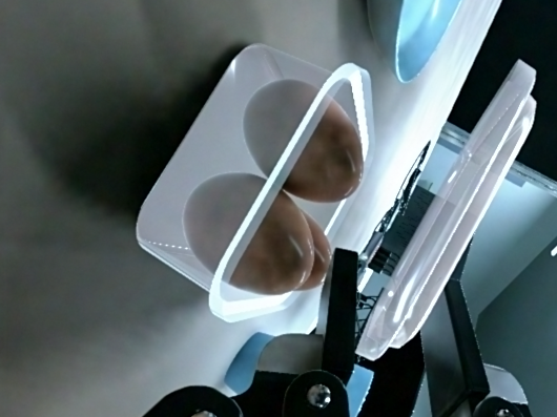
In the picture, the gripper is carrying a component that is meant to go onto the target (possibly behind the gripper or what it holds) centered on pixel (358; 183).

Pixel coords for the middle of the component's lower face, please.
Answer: (425, 219)

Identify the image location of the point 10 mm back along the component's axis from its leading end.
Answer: (447, 231)

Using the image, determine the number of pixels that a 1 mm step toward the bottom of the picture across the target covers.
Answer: 2.5

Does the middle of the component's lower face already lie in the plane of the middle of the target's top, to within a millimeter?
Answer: no

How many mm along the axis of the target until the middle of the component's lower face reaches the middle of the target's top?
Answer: 30.9 mm

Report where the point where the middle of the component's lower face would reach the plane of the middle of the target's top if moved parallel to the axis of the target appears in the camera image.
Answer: (356, 183)

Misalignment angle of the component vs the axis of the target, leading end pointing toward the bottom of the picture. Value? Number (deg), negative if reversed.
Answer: -1.4

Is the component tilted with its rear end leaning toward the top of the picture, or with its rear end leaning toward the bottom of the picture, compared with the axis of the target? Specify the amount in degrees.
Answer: down, 1.4°

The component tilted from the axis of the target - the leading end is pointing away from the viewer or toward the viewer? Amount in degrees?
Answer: toward, 0.7°

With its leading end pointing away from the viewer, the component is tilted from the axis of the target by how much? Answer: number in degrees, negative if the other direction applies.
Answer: -0.7
